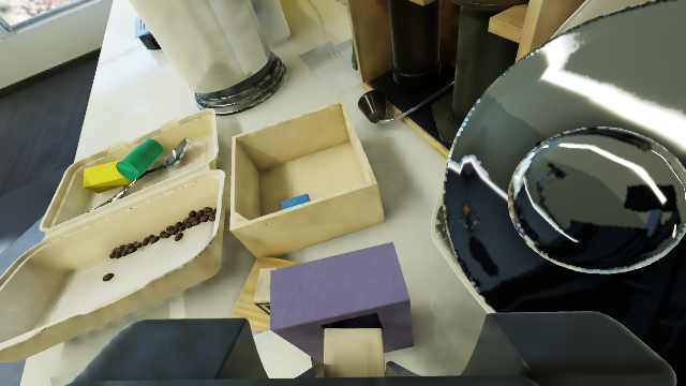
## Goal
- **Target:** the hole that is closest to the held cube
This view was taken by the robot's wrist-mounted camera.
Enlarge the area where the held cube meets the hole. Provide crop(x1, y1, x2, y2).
crop(290, 266, 410, 386)
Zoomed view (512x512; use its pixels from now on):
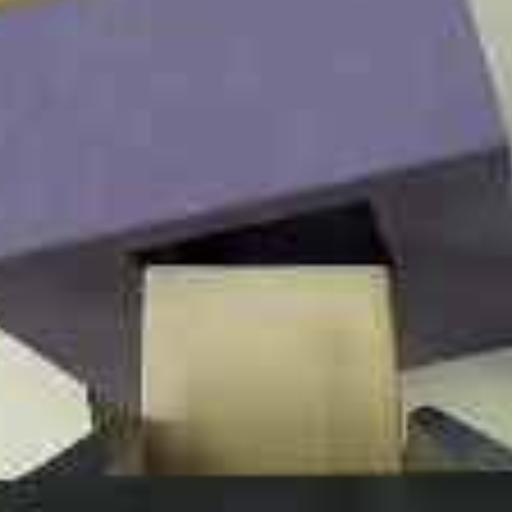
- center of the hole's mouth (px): (269, 261)
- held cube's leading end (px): (264, 308)
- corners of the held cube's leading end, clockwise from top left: (145, 264), (389, 263), (367, 346), (155, 347)
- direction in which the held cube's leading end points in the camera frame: [0.00, -0.72, 0.69]
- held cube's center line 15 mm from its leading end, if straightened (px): (285, 441)
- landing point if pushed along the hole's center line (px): (257, 267)
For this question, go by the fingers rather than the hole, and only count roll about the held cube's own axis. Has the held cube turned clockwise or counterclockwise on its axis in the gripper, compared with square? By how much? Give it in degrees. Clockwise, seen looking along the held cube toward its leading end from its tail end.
clockwise, 1 degree
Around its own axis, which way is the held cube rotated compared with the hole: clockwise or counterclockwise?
clockwise
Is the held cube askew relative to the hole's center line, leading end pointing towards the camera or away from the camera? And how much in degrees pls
away, 4 degrees
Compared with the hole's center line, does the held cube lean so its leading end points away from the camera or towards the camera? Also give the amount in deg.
away, 4 degrees
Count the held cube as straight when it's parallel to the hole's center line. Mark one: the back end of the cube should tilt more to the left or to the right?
right
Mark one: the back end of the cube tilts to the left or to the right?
left
